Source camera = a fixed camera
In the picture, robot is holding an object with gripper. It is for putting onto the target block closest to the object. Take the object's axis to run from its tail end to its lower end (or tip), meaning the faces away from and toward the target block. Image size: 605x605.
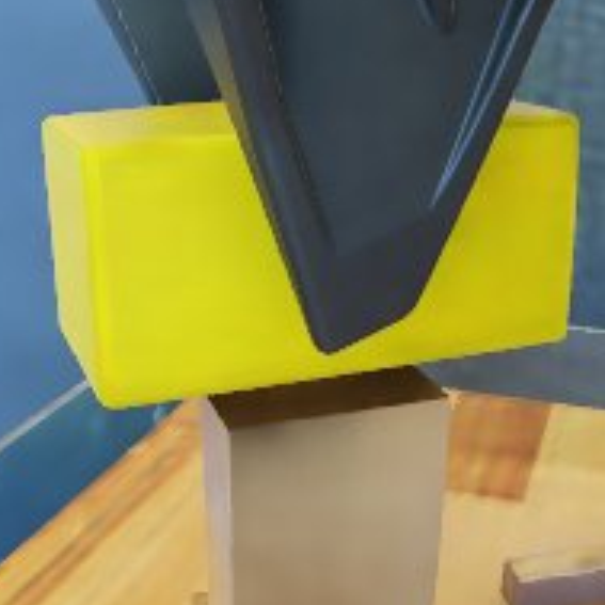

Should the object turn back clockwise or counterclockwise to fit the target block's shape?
clockwise

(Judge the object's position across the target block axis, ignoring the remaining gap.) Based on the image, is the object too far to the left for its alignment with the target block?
Yes

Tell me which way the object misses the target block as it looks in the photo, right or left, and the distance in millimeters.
Left, 2 millimeters
